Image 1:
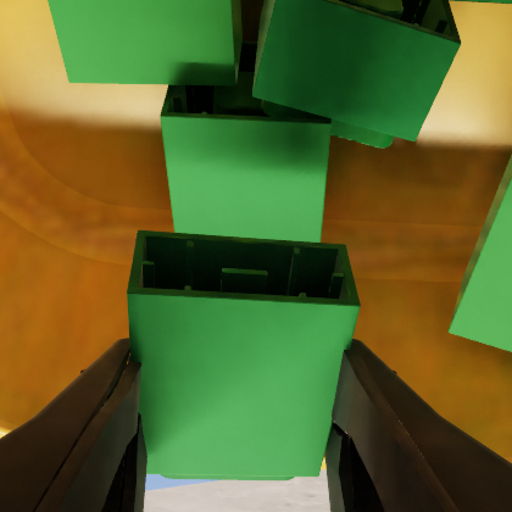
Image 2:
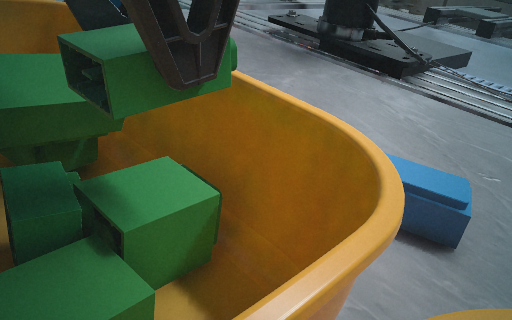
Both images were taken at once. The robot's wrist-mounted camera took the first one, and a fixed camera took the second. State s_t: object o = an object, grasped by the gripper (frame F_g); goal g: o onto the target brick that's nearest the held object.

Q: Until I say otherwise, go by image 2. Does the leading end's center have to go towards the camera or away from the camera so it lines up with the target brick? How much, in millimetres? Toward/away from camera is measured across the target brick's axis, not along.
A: 0.3 mm away
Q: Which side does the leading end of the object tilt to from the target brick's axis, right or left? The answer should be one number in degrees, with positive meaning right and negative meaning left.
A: 9
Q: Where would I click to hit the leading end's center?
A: (150, 87)
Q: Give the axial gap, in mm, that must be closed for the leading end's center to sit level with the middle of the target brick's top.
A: 36.9 mm
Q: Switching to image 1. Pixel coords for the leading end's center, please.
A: (235, 333)
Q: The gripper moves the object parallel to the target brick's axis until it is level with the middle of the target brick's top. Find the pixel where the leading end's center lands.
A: (247, 203)
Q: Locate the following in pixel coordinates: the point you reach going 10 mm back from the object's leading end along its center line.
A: (236, 373)
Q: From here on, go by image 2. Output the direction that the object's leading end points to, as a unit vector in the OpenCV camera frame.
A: [0.00, 0.87, 0.50]
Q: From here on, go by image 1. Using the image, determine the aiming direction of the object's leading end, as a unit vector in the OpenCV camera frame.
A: [-0.08, -0.70, 0.71]
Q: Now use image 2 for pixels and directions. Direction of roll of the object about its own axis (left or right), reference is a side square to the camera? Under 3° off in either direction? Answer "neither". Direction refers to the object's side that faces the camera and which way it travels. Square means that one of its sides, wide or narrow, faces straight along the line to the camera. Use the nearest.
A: right
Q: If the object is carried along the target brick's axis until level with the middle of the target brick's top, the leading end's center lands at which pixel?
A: (146, 188)
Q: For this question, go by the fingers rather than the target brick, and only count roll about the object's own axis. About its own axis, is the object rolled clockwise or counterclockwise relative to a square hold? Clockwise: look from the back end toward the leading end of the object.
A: clockwise
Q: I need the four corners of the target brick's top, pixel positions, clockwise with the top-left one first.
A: (71, 183), (167, 155), (221, 193), (123, 233)
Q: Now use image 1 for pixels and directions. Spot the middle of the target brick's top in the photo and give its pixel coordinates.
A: (247, 206)
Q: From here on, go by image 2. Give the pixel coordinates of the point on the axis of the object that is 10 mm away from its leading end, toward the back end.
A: (146, 54)
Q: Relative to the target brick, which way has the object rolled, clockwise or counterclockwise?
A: clockwise
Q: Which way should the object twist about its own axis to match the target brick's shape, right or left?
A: right
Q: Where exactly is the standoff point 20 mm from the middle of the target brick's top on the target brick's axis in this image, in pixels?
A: (150, 136)
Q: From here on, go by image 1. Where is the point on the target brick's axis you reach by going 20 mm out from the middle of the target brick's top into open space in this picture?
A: (241, 271)
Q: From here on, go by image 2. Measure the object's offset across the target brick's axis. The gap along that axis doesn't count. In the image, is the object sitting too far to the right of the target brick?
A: No
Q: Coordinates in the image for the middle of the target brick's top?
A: (148, 188)
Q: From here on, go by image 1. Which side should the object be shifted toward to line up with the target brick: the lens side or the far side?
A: the far side
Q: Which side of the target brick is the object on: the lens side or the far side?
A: the lens side
